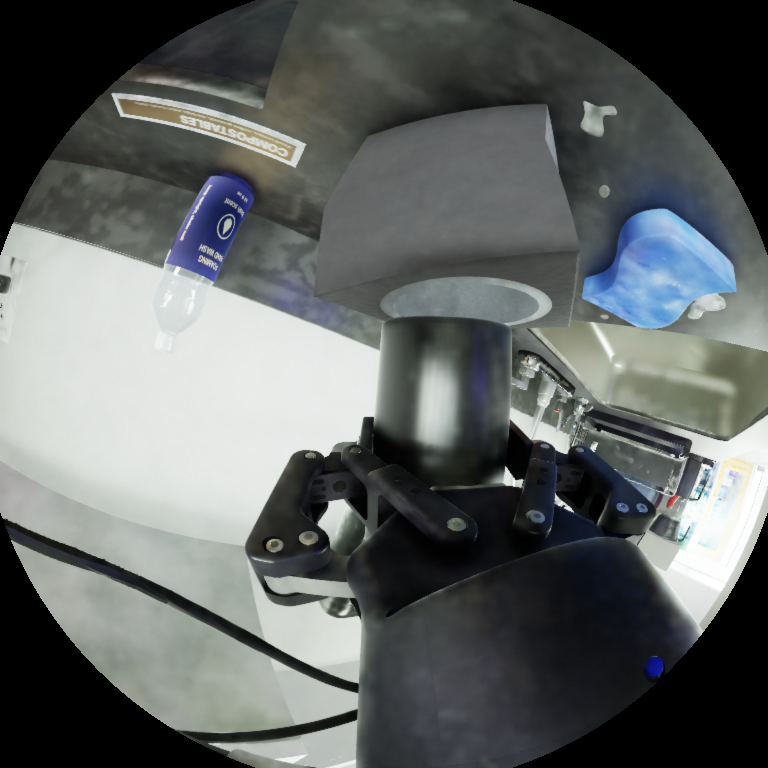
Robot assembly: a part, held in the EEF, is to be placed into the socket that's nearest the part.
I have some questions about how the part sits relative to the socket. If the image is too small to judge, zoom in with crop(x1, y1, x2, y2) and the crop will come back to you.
crop(310, 210, 630, 530)
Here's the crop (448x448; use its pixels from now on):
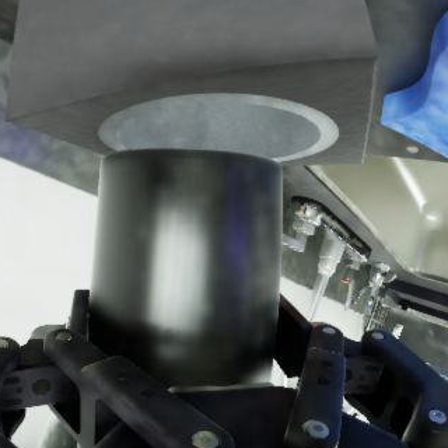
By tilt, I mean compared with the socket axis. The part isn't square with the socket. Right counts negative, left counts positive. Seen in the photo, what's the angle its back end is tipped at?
2°
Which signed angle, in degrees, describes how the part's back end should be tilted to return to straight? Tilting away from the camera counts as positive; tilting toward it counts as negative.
-8°
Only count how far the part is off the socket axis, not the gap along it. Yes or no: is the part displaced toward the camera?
No
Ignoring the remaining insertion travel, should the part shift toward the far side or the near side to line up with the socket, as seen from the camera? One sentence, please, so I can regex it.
It should shift toward the near side.
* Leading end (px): [191, 157]
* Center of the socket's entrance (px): [218, 139]
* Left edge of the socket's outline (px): [118, 140]
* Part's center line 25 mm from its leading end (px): [189, 222]
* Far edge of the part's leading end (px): [194, 164]
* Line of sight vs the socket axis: 74 degrees
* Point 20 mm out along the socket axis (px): [219, 193]
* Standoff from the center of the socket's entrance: 5.2 mm
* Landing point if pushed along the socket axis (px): [191, 144]
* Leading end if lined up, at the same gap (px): [219, 153]
